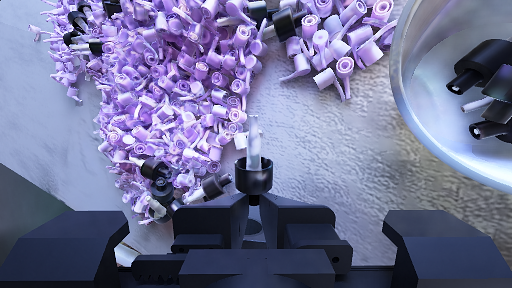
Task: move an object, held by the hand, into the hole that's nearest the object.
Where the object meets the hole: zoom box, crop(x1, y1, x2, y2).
crop(160, 88, 360, 288)
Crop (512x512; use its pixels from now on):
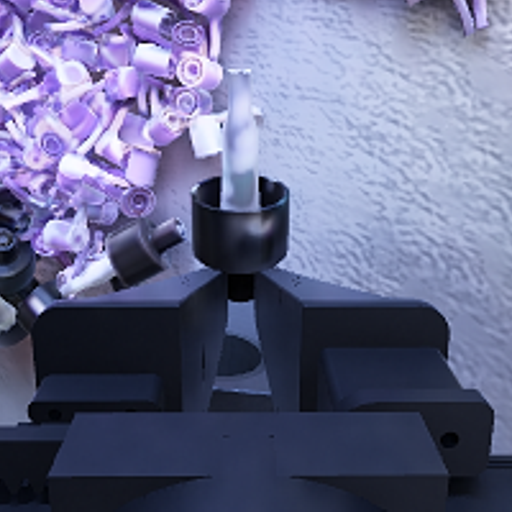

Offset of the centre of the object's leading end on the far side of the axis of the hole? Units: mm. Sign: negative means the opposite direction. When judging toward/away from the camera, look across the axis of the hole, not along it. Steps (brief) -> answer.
Leading end at (240, 290), hole at (219, 352)
Gap along the axis ≈ 30.0 mm
Pushed straight in, it lands at (230, 378)
Its miss has a component of 24.0 px nearer to the camera
Scale that way ≈ 1.48 px/mm
Offset = 24.0 / 1.48 = 16.2 mm
So: -16.2

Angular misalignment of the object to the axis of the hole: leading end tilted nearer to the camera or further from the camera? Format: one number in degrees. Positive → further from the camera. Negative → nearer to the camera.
14

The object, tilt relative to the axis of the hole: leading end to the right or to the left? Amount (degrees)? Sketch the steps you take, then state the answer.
Leading end at (240, 290)
50 mm back along its center line: (240, 145)
If it were straight, that would be at (257, 139)
The difference has a component of 16.5 px to the left
At about 3.21 px/mm, that's 16.5 / 3.21 = 5.1 mm
Its rear end leans asin(5.1 / 50) = 6° that way, so its leading end points to the right
So: right, 6 degrees

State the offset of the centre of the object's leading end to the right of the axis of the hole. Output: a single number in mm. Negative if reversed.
4.9

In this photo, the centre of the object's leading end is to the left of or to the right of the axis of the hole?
right

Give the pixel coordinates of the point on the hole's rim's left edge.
(176, 347)

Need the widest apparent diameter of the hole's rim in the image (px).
86 px

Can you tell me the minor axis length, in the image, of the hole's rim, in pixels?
43 px

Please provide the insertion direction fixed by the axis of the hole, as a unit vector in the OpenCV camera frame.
[-0.11, 0.99, 0.06]

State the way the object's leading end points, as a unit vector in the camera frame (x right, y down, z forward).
[0.00, 0.96, 0.29]

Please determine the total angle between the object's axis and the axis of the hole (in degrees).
15 degrees
